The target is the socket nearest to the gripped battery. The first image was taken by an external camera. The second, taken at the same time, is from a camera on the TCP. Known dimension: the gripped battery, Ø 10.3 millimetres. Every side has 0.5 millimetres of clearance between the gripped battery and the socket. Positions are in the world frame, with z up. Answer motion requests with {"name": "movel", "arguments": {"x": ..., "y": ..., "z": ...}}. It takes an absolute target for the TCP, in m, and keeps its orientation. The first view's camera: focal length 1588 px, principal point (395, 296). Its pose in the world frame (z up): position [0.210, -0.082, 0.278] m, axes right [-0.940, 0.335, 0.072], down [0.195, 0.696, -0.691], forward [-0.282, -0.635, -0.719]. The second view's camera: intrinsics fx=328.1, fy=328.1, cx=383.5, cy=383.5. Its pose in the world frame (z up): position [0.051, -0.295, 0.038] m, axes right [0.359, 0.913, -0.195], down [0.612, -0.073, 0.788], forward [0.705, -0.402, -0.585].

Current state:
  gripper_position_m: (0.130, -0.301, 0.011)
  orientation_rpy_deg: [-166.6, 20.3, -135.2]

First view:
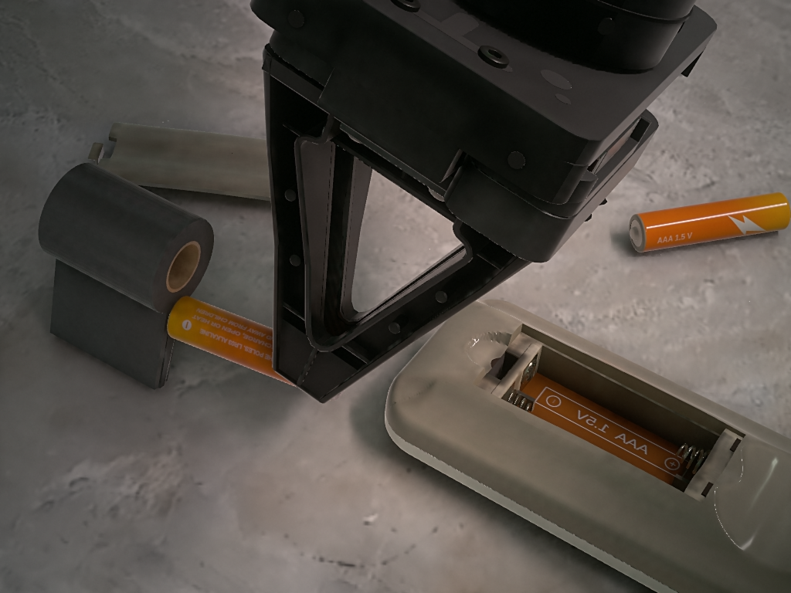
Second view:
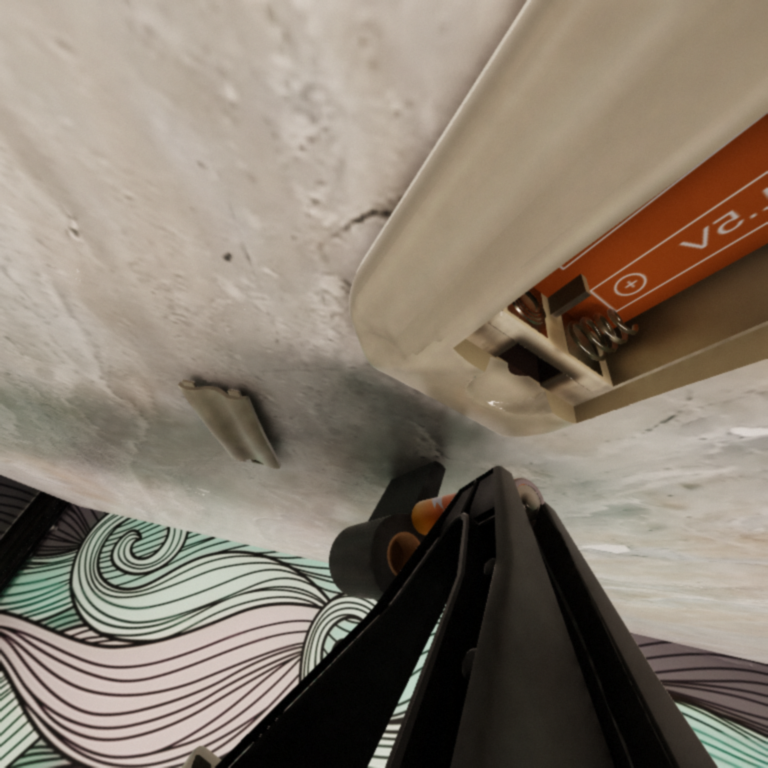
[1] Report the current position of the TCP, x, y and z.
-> (0.130, -0.301, 0.011)
